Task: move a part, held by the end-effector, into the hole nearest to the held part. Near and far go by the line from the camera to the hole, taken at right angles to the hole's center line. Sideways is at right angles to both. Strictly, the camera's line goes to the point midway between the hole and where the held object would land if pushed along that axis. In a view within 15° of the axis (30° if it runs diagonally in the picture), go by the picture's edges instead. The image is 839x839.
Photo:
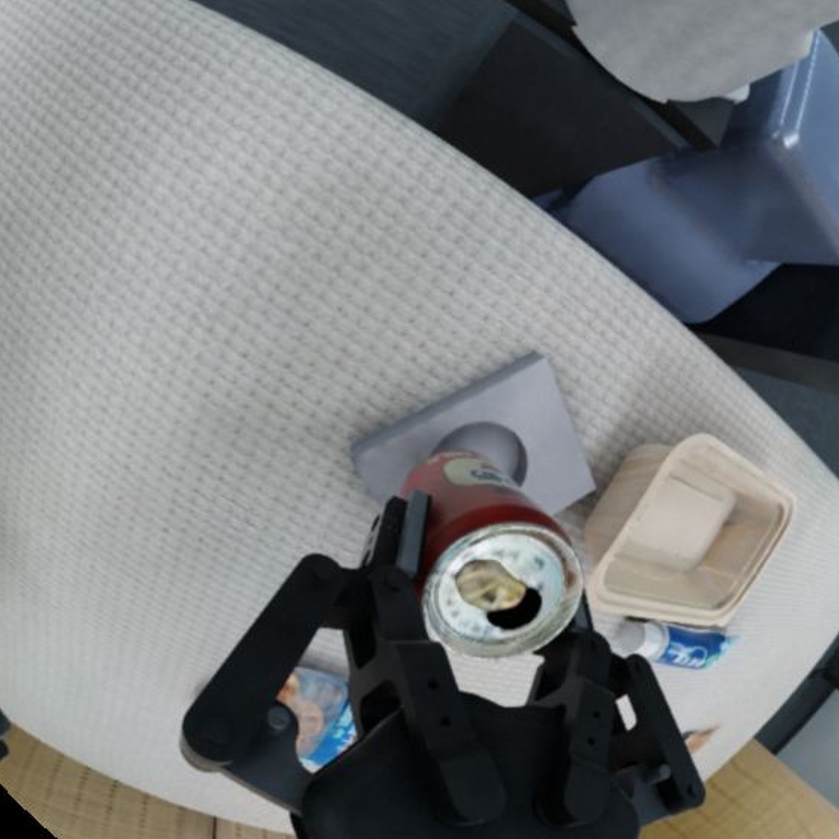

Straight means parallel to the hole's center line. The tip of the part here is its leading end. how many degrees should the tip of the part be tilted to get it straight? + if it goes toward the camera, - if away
+10°
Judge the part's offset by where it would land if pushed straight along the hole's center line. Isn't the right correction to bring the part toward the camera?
No
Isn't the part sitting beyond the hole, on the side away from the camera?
No
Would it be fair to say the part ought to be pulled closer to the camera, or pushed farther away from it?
pushed
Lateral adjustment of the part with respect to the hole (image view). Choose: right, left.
Right
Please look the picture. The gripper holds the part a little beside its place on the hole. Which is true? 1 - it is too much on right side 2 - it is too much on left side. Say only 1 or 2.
2
